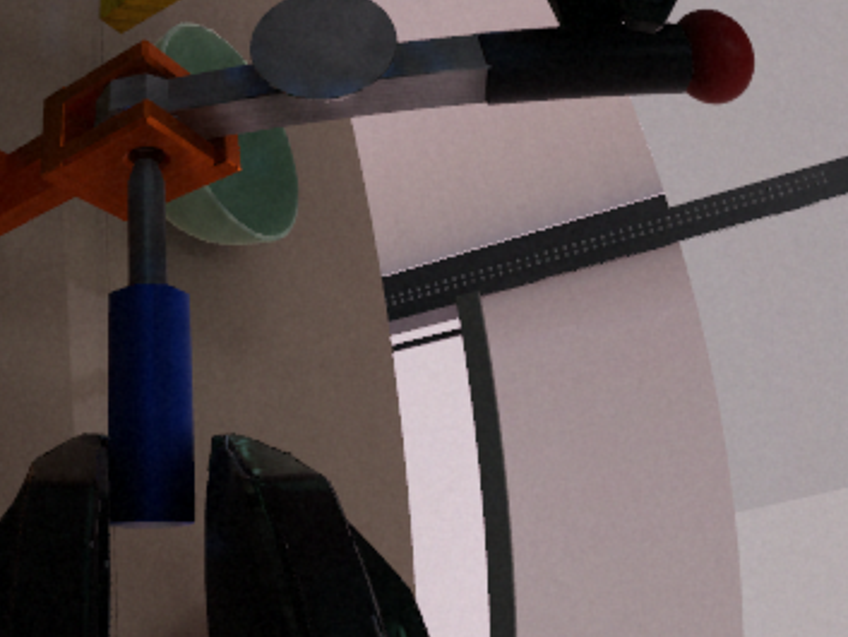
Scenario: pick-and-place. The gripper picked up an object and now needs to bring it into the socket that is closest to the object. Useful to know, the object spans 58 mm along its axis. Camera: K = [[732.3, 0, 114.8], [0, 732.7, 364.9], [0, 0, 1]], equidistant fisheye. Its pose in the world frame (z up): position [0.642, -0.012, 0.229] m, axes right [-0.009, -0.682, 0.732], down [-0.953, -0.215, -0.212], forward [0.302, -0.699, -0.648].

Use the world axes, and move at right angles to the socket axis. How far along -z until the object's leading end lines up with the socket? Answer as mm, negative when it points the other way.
2.9
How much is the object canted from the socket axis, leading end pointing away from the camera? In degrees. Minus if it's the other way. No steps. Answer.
0
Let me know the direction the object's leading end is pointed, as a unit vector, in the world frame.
[1.00, 0.00, 0.02]
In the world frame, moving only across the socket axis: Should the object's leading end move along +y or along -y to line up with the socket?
-y
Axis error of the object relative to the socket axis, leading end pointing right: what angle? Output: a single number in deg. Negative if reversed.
0
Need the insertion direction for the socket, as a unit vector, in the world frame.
[1.00, 0.00, 0.02]
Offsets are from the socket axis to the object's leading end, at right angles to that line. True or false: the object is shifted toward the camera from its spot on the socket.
True
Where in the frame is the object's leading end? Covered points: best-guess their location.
(145, 162)
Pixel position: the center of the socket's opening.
(146, 159)
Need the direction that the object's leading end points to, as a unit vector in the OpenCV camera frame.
[0.00, -0.96, 0.29]
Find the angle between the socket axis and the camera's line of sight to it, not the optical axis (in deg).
57
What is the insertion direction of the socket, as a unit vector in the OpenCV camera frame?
[0.00, -0.96, 0.29]
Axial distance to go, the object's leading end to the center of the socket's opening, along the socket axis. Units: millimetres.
3.7 mm
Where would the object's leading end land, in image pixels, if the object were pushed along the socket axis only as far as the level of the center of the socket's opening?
(145, 144)
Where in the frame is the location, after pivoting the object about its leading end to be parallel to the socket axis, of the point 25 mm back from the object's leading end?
(148, 302)
